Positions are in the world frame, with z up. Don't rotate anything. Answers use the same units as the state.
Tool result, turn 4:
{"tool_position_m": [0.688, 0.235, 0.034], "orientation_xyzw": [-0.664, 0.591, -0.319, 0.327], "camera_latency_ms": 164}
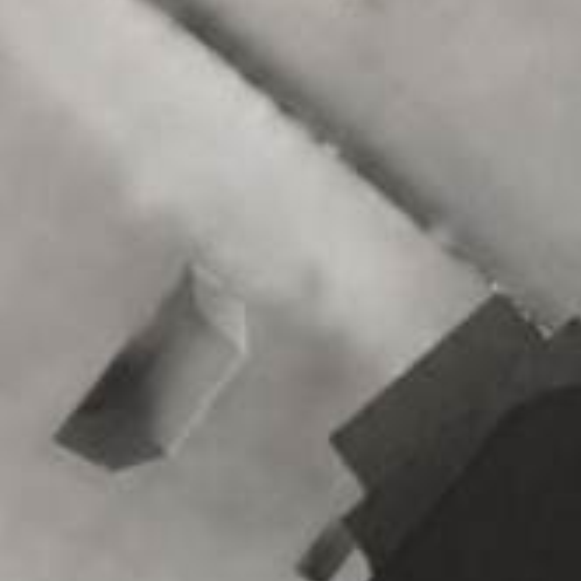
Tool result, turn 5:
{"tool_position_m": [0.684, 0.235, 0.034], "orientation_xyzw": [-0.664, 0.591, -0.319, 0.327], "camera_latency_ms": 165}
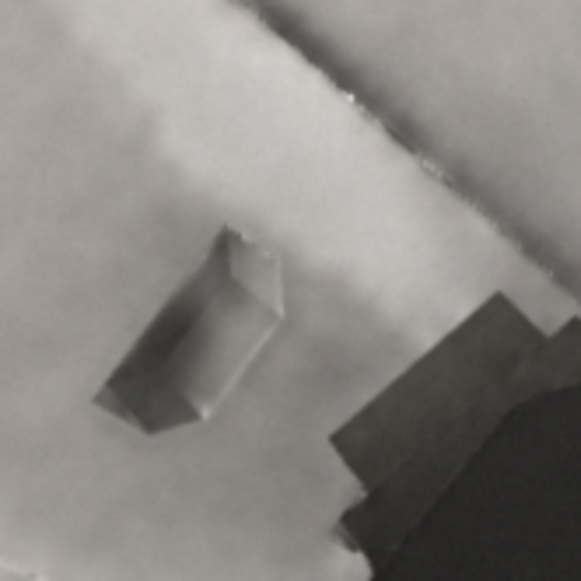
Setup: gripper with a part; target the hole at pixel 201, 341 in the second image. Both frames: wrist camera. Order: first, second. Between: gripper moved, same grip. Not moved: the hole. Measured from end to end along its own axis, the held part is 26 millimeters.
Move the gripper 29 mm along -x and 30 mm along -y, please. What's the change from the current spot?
[-0.029, -0.030, 0.000]
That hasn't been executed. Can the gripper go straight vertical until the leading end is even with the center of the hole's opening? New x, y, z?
[0.684, 0.235, 0.006]
